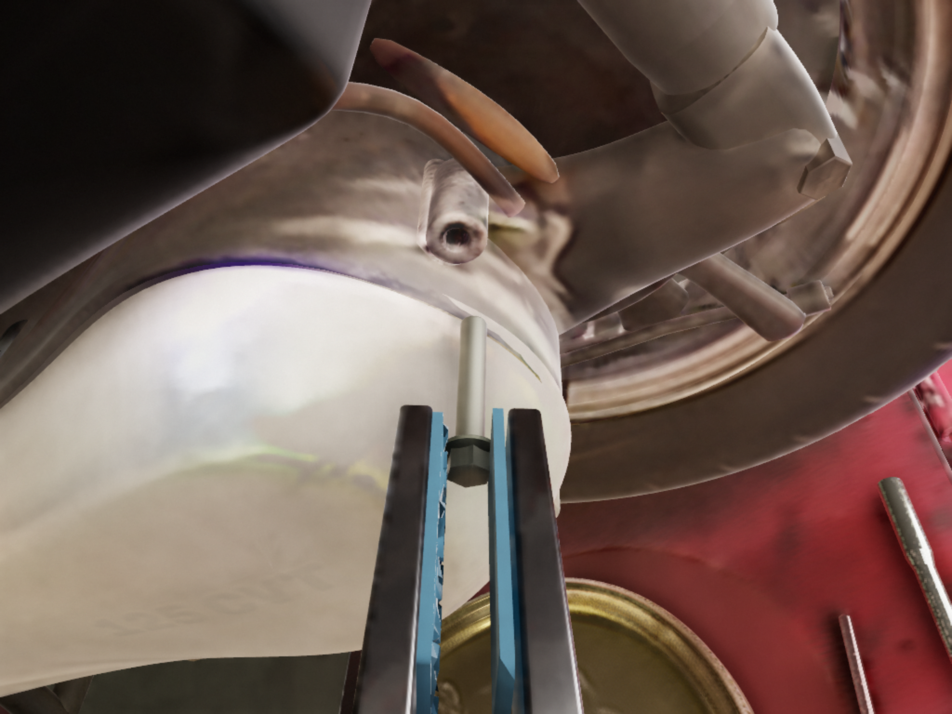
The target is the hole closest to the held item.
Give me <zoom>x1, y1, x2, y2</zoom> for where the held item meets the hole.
<zoom>310, 210, 600, 500</zoom>
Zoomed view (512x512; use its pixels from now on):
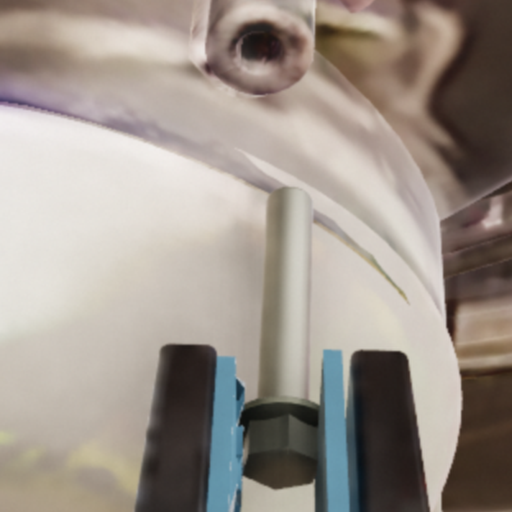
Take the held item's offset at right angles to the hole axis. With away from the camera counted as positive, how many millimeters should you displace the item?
-6.4 mm
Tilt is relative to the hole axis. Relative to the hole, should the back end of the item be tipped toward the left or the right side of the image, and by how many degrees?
Toward the left side, 1.8 degrees
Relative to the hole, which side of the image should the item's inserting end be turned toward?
Right
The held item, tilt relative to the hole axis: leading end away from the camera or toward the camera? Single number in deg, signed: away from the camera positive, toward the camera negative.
-6.6
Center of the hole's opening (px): (259, 53)
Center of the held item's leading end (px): (289, 199)
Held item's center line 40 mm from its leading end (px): (280, 472)
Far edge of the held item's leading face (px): (288, 214)
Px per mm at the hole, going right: 7.4
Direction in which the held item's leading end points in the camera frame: [0.02, -0.77, 0.63]
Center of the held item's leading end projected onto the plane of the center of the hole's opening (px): (297, 94)
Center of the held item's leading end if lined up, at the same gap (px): (247, 157)
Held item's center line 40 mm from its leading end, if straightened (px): (272, 447)
